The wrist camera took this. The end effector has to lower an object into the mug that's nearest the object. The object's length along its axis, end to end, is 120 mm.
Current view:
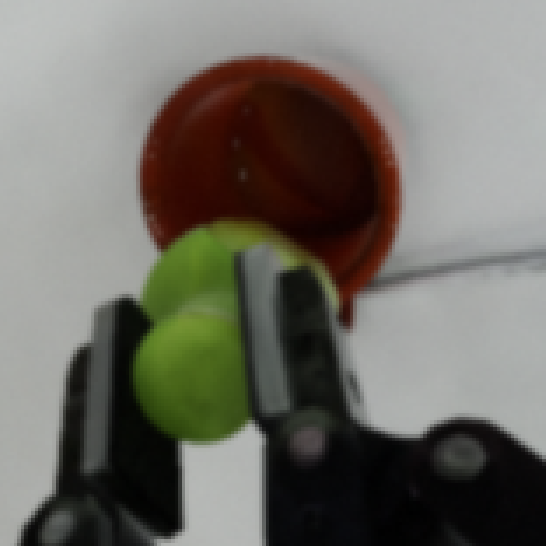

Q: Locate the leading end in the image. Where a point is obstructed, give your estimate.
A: (273, 269)

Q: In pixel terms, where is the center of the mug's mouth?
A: (260, 196)

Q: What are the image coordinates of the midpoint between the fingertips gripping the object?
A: (203, 311)

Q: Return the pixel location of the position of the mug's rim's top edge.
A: (263, 70)

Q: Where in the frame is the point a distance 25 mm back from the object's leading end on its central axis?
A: (263, 282)

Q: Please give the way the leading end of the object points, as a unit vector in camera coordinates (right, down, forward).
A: [0.21, -0.07, 0.98]

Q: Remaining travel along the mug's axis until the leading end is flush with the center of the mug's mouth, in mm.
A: Can't tell exactly at this size: probably 11 to 36 mm. A closer look would help.

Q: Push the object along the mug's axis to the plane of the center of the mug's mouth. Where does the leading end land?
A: (285, 254)

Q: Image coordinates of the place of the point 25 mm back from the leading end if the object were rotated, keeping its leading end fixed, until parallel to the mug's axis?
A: (249, 298)

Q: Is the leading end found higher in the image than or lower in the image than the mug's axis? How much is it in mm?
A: 20 mm lower

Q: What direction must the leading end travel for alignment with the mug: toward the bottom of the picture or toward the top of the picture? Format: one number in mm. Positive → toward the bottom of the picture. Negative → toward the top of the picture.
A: -20

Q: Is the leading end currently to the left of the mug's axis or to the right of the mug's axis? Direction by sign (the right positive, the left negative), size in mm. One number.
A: +9

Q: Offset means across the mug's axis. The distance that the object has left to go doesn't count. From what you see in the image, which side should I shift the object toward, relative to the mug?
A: The left

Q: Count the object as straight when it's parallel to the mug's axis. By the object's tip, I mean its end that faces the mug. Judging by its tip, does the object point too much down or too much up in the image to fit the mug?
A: down
